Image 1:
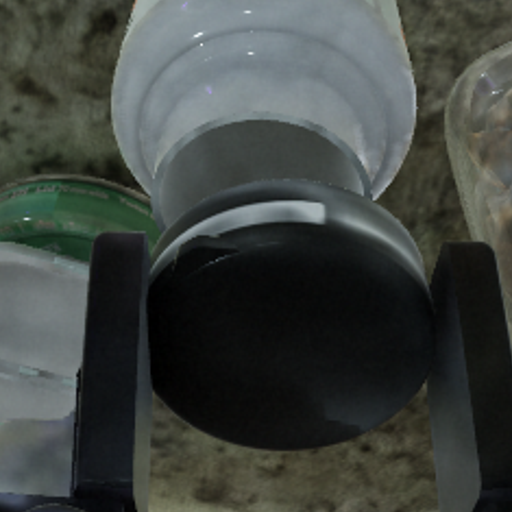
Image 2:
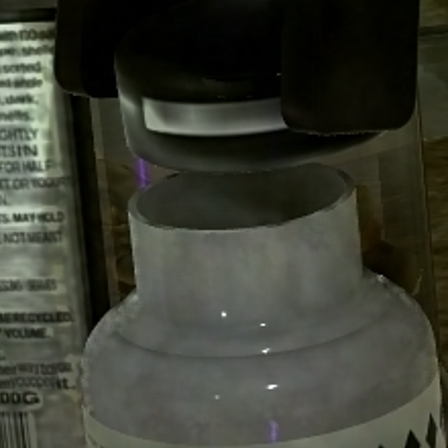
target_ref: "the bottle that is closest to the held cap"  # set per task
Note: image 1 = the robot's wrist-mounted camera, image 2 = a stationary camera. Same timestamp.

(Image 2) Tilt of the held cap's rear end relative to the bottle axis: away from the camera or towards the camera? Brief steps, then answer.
If it were straight, the held cap would be seen about 73° from end-on
It's seen about 71° from end-on
Its rear end leans 73 - 71 = 2° towards the camera, so its leading end points away from the camera
Answer: Towards

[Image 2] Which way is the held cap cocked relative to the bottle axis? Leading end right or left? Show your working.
Leading end at (268, 122)
10 mm back along its center line: (257, 56)
If it were straight, that would be at (261, 54)
The difference has a component of 3.5 px left
At about 7.16 px/mm, that's 3.5 / 7.16 = 0.5 mm
Its rear end leans asin(0.5 / 10) = 3° that way, so its leading end points right
Answer: Right

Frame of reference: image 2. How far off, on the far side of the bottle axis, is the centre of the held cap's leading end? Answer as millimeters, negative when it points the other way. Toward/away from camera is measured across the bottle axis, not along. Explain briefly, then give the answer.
Image 2: leading end at (268, 122), bottle at (241, 195)
Image 1: leading end at (285, 292), bottle at (261, 204)
Let g be the gap along the axis, d the offset away from image 2's camera, and s the offset to the right in image 2
s ≈ 4.7 mm
In image 2 it looks 9.7 mm out along the axis: 0.95 g + 0.31 d = 9.7
In image 1 it looks 3.7 mm across the axis (right is positive): 0.69 d - 0.73 s = 3.7
Solving: g = 6.8 mm, d = 10.3 mm
Answer: 10.3
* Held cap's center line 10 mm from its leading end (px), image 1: (287, 338)
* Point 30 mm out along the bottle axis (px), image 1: (258, 356)
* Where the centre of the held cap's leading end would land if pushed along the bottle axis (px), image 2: (272, 169)
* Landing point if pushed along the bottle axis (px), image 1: (285, 261)

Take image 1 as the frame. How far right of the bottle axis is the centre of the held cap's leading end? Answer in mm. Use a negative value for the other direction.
3.5

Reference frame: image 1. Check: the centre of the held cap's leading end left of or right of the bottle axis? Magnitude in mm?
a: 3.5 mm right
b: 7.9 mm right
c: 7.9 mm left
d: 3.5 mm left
a
